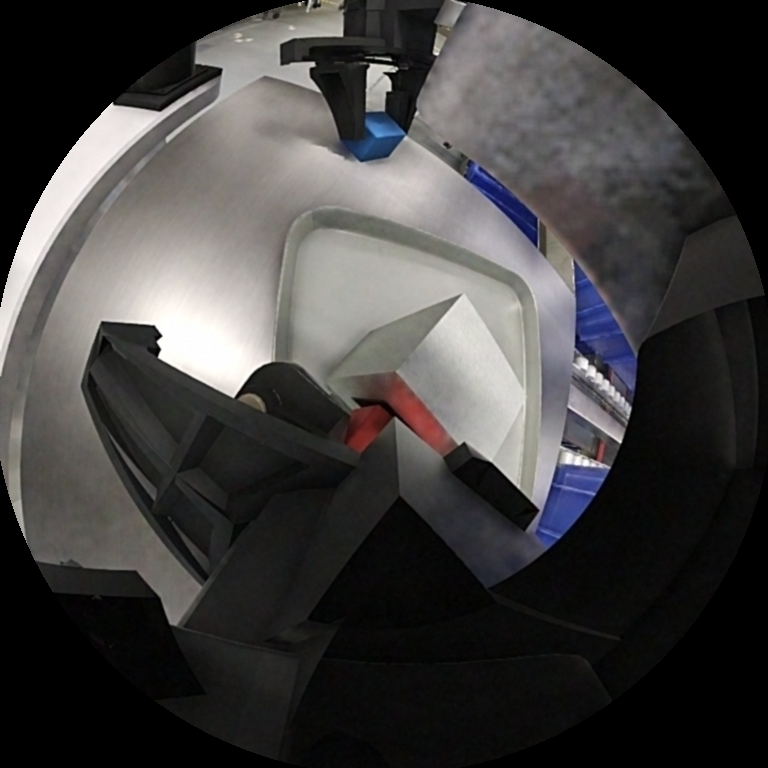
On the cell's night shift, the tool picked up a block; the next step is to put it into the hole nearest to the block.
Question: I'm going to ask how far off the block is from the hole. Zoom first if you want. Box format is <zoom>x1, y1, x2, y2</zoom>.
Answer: <zoom>320, 370, 460, 510</zoom>
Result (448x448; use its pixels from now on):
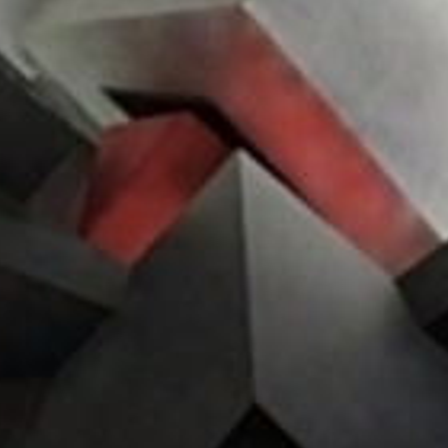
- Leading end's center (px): [228, 190]
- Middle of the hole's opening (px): [227, 176]
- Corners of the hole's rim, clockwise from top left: [106, 93], [212, 104], [365, 267], [237, 226]
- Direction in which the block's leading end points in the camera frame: [0.60, -0.72, 0.34]
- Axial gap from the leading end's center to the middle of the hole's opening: 2.6 mm
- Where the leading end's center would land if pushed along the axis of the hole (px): [238, 178]
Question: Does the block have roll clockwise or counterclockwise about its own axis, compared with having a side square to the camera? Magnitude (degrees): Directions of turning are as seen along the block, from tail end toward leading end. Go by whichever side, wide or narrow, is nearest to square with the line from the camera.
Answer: Clockwise, 19°
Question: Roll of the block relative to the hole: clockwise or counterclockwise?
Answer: Counterclockwise
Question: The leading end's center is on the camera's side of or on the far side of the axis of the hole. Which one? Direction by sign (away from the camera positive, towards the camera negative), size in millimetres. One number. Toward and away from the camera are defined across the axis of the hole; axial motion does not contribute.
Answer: -3.7
